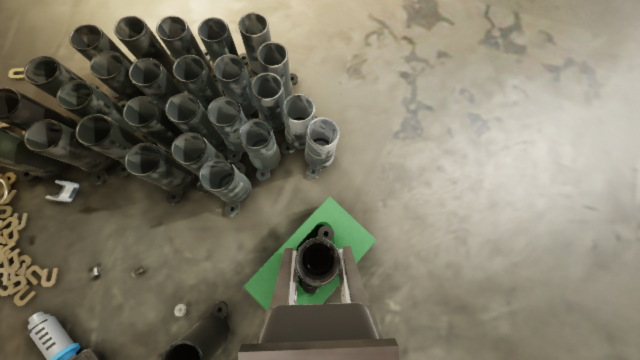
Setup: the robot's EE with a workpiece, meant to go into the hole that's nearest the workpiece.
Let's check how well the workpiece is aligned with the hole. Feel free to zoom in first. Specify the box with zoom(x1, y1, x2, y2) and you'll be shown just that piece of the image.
zoom(250, 160, 410, 320)
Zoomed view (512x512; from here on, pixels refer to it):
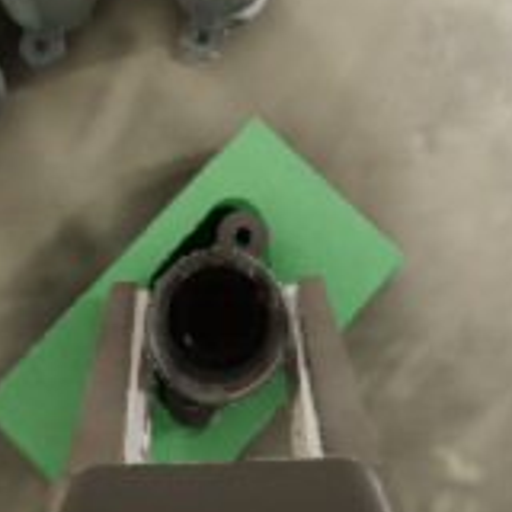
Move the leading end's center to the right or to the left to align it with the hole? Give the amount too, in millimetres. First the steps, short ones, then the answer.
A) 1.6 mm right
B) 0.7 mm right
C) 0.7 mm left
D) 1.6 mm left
Leading end at [218, 314], hole at [210, 313]
Gap along the axis ≈ 1.7 mm
Pushed straight in, it lands at [218, 314]
Its miss has a component of 7.8 px to the right
Scale that way ≈ 5.02 px/mm
Offset = 7.8 / 5.02 = 1.6 mm
Answer: D
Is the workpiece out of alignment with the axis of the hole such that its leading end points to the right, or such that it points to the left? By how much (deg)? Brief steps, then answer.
Leading end at [218, 314]
30 mm back along its center line: [218, 320]
If it were straight, that would be at [229, 326]
The difference has a component of 11.1 px to the left
At about 6.2 px/mm, that's 11.1 / 6.2 = 1.8 mm
Its tail end leans asin(1.8 / 30) = 3° that way, so its leading end points to the right
Answer: 3° right
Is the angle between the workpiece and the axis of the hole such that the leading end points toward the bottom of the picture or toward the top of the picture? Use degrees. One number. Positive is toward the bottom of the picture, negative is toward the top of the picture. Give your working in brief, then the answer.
Leading end at [218, 314]
30 mm back along its center line: [218, 320]
If it were straight, that would be at [229, 326]
The difference has a component of 6.0 px toward the top of the picture
At about 6.51 px/mm, that's 6.0 / 6.51 = 0.9 mm
Its tail end leans asin(0.9 / 30) = 2° that way, so its leading end points toward the bottom of the picture
Answer: 2
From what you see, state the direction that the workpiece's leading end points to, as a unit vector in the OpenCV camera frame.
[0.00, 0.27, 0.96]
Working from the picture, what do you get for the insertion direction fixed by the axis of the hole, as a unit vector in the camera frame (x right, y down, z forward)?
[-0.06, 0.24, 0.97]
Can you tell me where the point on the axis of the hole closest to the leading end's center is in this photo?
[210, 314]
